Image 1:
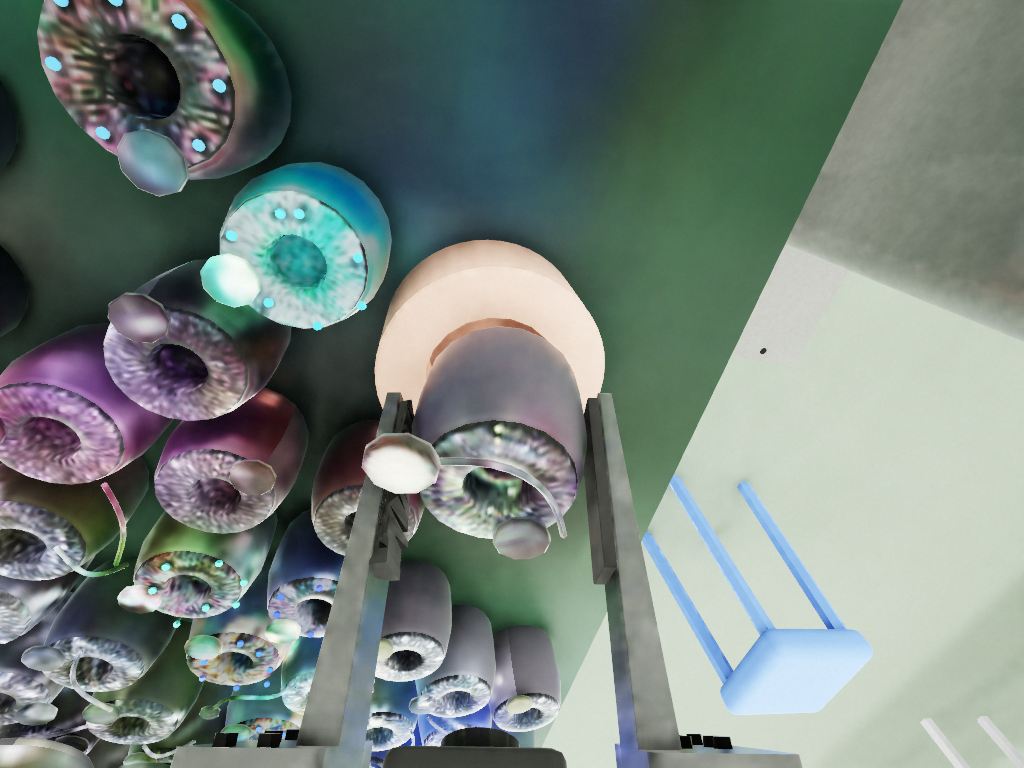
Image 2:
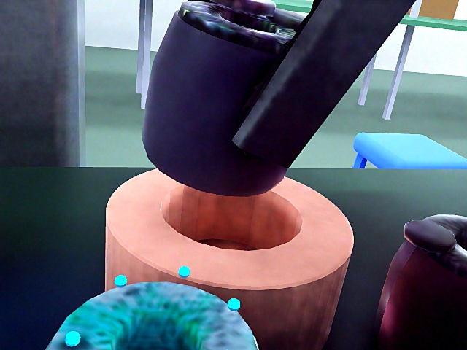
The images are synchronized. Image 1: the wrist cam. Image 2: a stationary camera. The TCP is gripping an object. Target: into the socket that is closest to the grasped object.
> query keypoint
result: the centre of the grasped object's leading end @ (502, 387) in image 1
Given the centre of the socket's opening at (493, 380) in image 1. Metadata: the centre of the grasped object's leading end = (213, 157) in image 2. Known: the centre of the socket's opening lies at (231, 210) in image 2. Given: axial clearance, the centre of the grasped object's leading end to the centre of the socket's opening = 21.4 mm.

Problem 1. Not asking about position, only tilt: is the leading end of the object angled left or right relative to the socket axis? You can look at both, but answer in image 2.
Left
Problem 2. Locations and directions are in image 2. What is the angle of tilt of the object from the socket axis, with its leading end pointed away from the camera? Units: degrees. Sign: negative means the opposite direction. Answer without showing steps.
5
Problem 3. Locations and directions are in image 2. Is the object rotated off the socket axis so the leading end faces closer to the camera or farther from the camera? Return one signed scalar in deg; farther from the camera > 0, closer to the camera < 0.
5
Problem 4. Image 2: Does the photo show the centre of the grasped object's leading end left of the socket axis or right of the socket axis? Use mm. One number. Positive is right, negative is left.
-8.8
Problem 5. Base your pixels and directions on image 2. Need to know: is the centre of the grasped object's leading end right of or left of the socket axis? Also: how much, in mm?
8.8 mm left
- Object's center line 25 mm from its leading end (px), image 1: (499, 435)
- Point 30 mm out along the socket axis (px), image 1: (501, 424)
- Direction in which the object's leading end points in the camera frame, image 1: [0.01, -0.57, 0.82]
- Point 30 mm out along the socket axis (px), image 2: (242, 134)
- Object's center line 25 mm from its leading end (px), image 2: (232, 90)
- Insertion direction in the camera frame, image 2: [-0.12, 0.91, 0.40]
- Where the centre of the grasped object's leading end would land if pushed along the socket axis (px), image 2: (207, 211)
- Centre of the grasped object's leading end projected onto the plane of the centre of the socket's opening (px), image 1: (496, 358)
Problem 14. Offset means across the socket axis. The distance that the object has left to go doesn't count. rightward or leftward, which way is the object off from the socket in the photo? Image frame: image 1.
rightward
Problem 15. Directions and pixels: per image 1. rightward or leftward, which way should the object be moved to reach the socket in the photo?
leftward
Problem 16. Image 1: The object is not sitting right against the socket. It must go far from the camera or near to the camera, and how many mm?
Far from the camera, by 9.2 mm.
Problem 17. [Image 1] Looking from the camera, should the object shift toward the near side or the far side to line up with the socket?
Far side
